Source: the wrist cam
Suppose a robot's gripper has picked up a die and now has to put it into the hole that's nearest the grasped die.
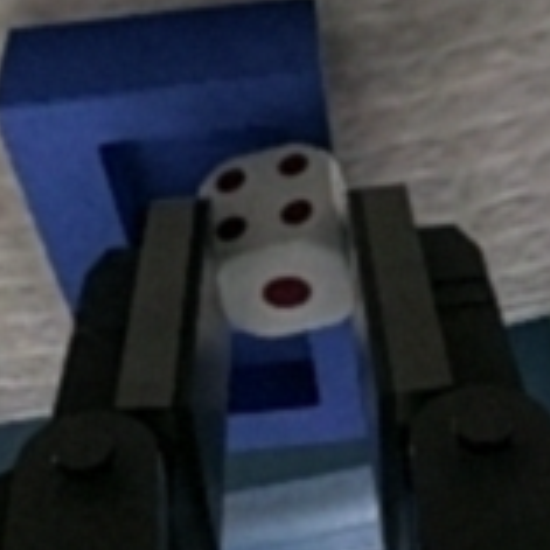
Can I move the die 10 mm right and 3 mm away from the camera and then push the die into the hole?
No. That move goes the wrong way. Twist the die 10 degrees clockwise, as seen from its rear end. Move the die 10 mm left and 3 mm away from the camera. Then push it straight in.

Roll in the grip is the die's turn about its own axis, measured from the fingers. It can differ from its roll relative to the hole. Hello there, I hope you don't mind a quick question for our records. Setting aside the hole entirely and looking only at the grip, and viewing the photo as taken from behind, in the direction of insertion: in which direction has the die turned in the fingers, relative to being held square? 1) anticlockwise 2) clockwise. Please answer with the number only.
1

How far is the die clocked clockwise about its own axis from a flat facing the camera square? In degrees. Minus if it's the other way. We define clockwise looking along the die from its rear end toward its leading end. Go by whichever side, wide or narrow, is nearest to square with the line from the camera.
-15

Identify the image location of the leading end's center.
(280, 193)

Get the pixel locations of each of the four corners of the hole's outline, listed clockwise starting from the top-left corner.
(95, 143), (272, 124), (293, 244), (132, 260)

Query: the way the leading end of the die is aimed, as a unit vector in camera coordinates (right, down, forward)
[-0.09, -0.62, 0.78]

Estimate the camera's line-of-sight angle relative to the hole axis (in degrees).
46 degrees

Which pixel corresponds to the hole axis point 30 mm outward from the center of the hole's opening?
(194, 391)

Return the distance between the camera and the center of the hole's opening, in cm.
14.7 cm

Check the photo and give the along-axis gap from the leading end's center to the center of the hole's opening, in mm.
3 mm

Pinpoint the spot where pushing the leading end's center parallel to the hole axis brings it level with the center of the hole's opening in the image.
(279, 177)
